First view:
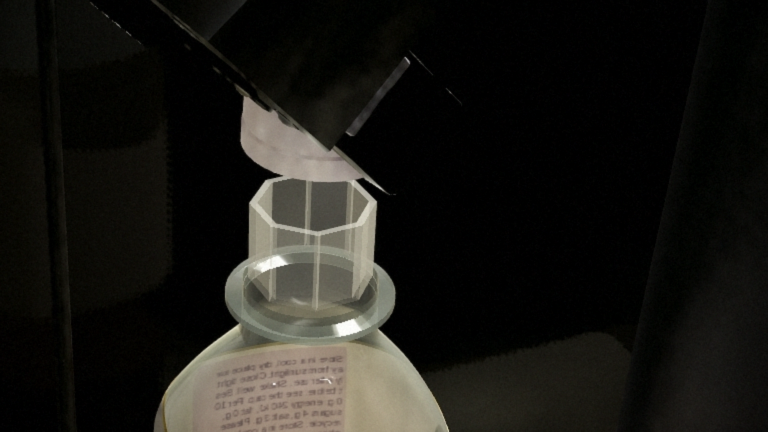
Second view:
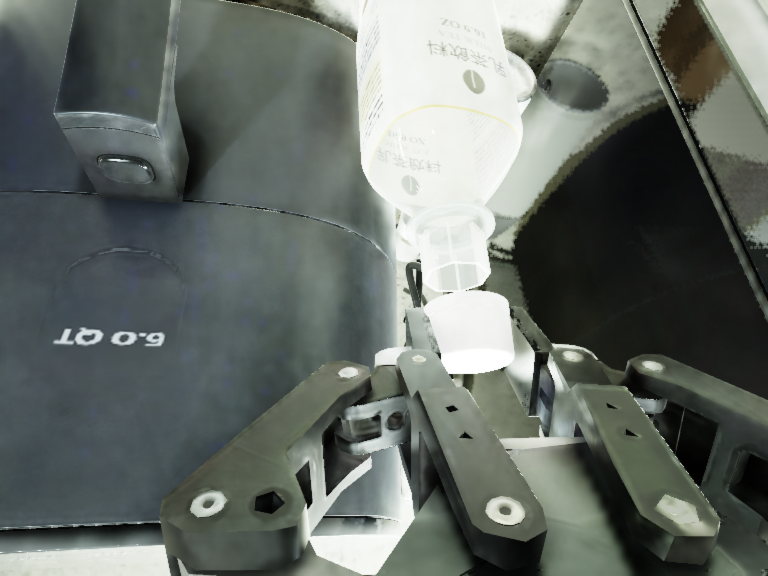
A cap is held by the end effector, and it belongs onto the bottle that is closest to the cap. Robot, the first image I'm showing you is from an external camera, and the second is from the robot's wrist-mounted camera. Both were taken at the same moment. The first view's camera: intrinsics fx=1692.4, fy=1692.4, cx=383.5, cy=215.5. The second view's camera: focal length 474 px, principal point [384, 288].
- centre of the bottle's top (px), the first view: [313, 201]
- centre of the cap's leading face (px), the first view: [318, 143]
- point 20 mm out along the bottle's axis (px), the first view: [316, 107]
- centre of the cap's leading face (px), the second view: [465, 308]
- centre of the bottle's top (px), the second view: [456, 277]
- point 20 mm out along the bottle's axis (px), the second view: [463, 330]
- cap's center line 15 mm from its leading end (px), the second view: [469, 349]
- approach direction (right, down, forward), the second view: [-0.05, -0.89, 0.46]
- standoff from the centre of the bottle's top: 10.8 mm
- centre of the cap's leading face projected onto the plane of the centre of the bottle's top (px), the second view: [461, 280]
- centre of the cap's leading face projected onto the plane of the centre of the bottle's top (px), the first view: [317, 193]
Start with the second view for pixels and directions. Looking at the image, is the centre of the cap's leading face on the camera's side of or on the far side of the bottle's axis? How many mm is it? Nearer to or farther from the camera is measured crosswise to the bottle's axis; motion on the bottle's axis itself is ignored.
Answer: far side, 2.7 mm
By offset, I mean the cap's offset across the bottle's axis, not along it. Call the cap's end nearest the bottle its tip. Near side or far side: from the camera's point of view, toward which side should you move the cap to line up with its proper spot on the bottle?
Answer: Near side
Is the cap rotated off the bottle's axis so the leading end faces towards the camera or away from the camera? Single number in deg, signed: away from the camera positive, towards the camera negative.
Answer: -1
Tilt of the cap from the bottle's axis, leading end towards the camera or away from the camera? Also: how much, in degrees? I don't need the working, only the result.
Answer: towards, 1°
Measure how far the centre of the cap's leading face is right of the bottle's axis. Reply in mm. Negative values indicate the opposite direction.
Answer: 1.7
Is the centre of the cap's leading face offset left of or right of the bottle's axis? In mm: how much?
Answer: right, 1.7 mm
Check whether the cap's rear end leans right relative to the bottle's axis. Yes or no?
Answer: no
